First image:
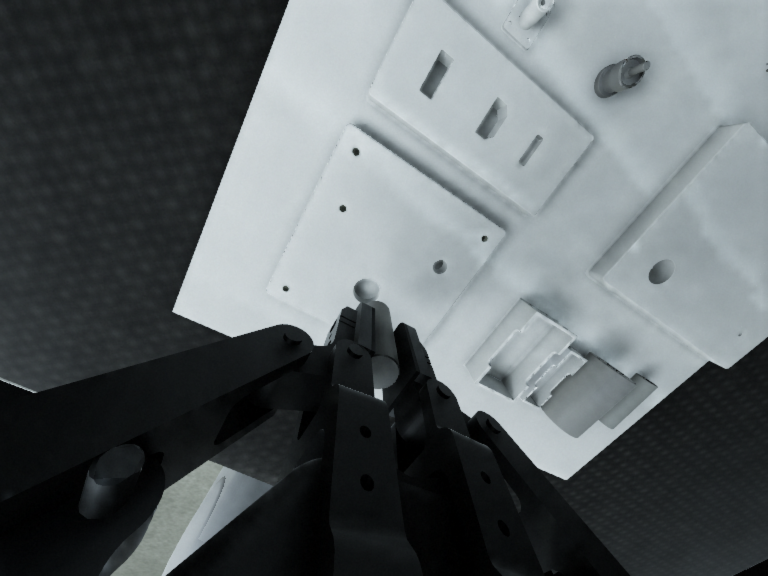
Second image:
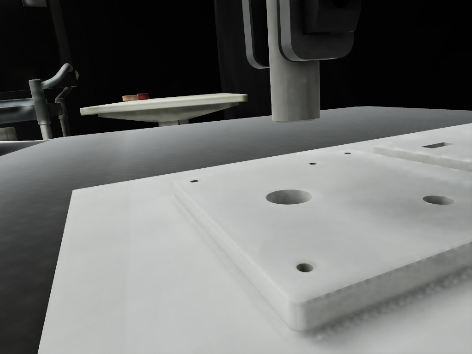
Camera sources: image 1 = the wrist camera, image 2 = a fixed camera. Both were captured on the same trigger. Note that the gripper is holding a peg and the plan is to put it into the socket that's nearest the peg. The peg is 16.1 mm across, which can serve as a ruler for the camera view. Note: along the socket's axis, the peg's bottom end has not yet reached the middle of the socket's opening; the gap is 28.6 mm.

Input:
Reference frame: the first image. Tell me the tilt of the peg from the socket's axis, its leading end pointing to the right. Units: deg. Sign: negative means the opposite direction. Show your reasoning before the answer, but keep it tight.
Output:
Leading end at [375, 313]
30 mm back along its center line: [377, 344]
If it were straight, that would be at [377, 344]
The difference has a component of 0.2 px to the left
At about 2.26 px/mm, that's 0.2 / 2.26 = 0.1 mm
Its back end leans asin(0.1 / 30) = 0° that way
Answer: 0

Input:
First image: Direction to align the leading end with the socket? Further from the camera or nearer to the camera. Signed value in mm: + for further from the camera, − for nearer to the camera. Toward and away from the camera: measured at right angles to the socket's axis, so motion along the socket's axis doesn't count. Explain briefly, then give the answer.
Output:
The first image: leading end at [375, 313], socket at [366, 291]
The second image: leading end at [295, 119], socket at [289, 196]
Let g be the gap along the axis, d the offset away from the first image's camera, and s the offset to the right in the first image
s ≈ 4.6 mm
In the first image it looks 12.2 mm out along the axis: 0.38 g + 0.93 d - 0.03 s = 12.2
In the second image it looks 25.9 mm out along the axis: 0.95 g - 0.29 d - 0.15 s = 25.9
Solving: g = 28.5 mm, d = 1.6 mm
Answer: -1.6
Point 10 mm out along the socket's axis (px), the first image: [366, 297]
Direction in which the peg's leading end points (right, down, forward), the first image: [-0.06, -0.36, 0.93]
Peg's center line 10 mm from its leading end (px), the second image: [294, 89]
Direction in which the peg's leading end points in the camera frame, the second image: [0.08, 0.97, 0.25]
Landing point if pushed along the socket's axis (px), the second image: [298, 199]
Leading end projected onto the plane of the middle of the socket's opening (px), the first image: [374, 293]
